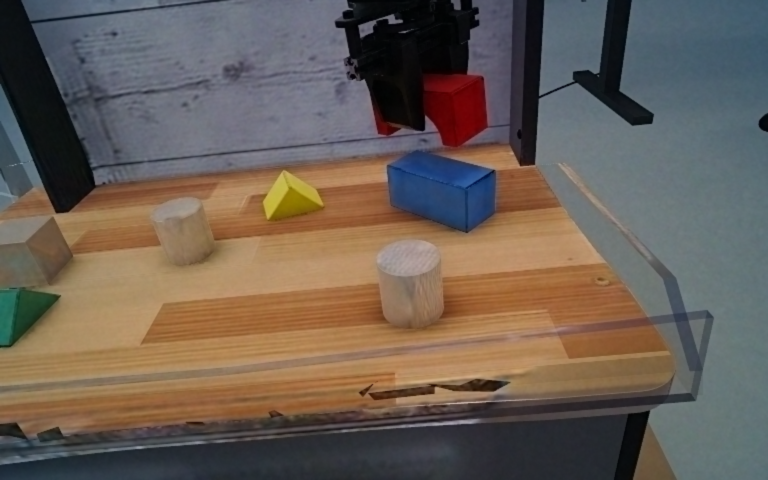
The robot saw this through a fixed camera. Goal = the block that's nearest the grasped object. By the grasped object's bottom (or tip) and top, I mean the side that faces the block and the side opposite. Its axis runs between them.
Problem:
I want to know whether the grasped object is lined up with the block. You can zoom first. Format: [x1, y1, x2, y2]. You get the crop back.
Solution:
[350, 30, 540, 220]
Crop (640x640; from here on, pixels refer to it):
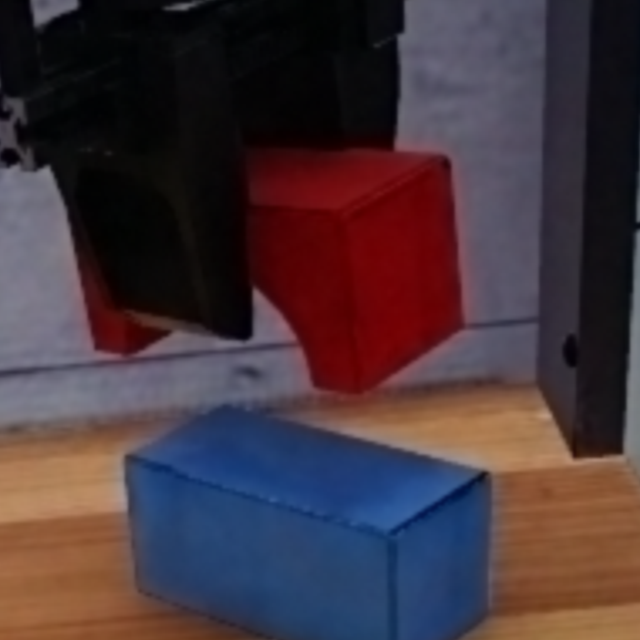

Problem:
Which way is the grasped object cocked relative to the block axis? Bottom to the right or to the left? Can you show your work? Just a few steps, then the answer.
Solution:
Bottom at (272,340)
20 mm back along its center line: (255,227)
If it were straight, that would be at (265,225)
The difference has a component of 10.2 px to the left
At about 6.03 px/mm, that's 10.2 / 6.03 = 1.7 mm
Its top leans asin(1.7 / 20) = 5° that way, so its bottom points to the right
So: right

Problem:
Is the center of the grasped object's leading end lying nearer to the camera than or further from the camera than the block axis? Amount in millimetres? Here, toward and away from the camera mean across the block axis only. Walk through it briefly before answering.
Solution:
Bottom at (272,340), block at (300,462)
Gap along the axis ≈ 19.4 mm
Pushed straight on, it lands at (278,443)
Its miss has a component of 19.6 px further from the camera
Scale that way ≈ 2.29 px/mm
Offset = 19.6 / 2.29 = 8.6 mm
So: further, 8.6 mm

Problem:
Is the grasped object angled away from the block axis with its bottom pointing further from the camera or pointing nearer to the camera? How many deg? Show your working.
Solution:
Bottom at (272,340)
20 mm back along its center line: (255,227)
If it were straight, that would be at (265,225)
The difference has a component of 0.6 px nearer to the camera
At about 1.76 px/mm, that's 0.6 / 1.76 = 0.3 mm
Its top leans asin(0.3 / 20) = 1° that way, so its bottom points further from the camera
So: further, 1 deg

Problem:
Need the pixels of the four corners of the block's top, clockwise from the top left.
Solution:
(117,454), (224,400), (497,469), (392,535)

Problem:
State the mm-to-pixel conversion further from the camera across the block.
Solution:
2.3

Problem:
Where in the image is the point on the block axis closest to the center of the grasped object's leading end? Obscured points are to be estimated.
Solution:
(295,356)
